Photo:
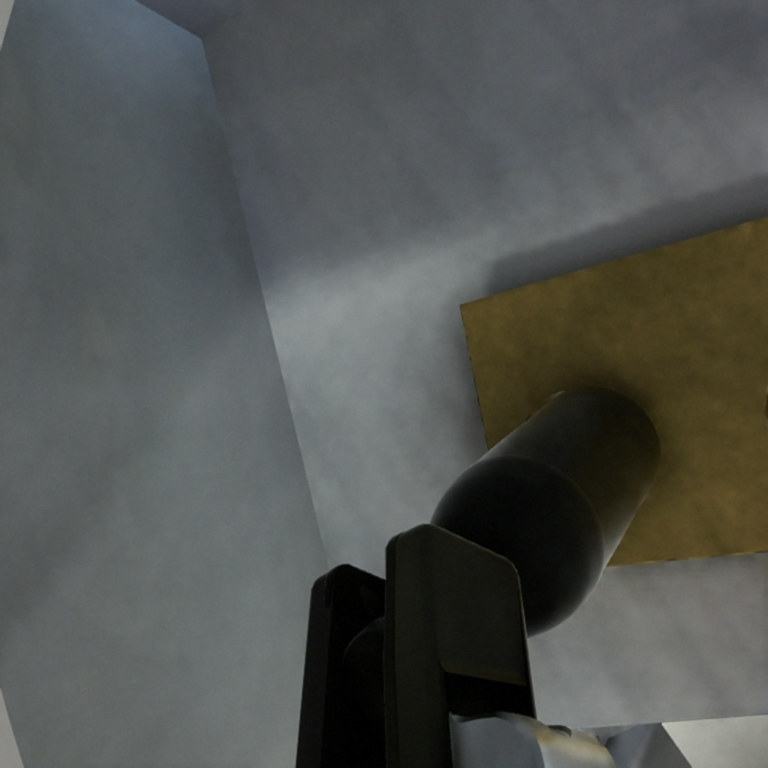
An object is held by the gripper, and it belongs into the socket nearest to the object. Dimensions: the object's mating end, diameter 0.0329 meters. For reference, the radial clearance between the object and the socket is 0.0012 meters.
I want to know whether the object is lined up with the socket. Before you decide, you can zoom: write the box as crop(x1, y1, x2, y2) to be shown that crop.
crop(418, 260, 768, 610)
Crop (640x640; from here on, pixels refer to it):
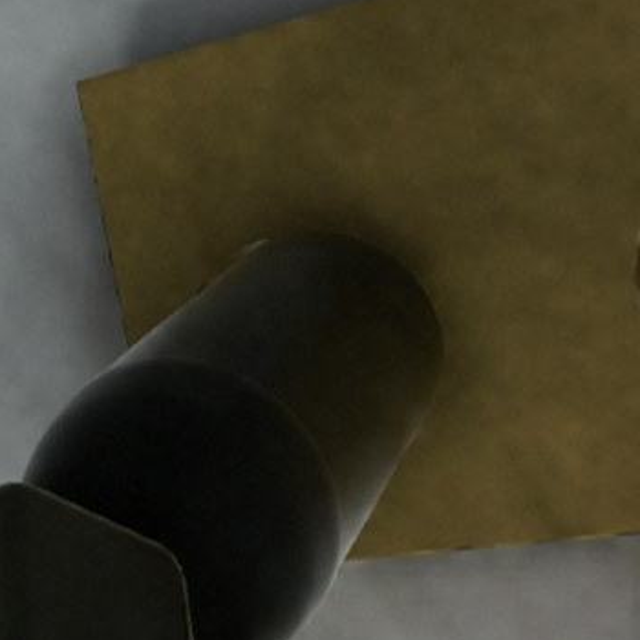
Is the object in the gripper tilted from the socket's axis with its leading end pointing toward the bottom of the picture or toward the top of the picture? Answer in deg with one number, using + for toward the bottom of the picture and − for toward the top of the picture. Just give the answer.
-13.9
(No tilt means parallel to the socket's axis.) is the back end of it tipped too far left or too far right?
left
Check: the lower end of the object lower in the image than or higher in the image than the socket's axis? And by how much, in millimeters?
3.1 mm higher
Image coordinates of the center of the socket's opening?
[294, 354]
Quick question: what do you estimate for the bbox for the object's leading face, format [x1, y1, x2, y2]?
[219, 228, 445, 447]
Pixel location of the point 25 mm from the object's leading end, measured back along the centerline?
[275, 401]
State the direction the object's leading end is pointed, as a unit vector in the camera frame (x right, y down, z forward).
[0.50, -0.24, 0.83]
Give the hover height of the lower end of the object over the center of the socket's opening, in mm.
8.9
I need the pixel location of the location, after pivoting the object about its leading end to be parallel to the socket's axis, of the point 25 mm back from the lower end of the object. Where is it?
[279, 353]
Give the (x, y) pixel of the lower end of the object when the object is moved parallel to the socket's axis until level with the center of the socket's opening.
[341, 335]
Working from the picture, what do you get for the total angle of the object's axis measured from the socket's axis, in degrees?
14.0
